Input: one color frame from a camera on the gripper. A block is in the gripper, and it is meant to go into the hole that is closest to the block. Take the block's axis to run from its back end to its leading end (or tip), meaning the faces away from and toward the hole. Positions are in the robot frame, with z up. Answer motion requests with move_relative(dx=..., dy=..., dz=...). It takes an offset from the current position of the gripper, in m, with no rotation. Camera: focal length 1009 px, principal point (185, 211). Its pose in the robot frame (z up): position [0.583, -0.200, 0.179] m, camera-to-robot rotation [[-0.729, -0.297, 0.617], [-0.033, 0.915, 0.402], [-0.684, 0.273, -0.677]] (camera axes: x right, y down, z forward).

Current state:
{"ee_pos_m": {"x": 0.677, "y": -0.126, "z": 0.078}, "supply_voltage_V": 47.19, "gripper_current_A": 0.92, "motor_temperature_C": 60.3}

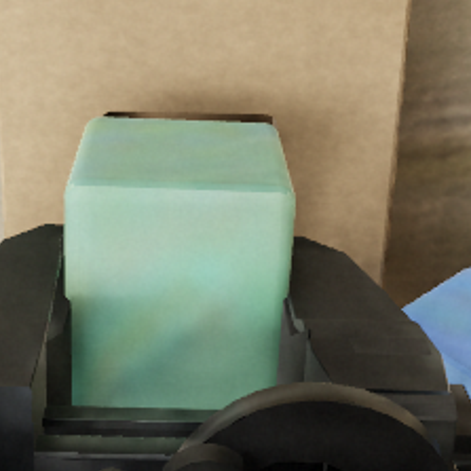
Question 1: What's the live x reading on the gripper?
0.677 m

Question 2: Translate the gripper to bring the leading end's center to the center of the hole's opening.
move_relative(dx=0.009, dy=0.005, dz=-0.012)

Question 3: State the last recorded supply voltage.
47.19 V
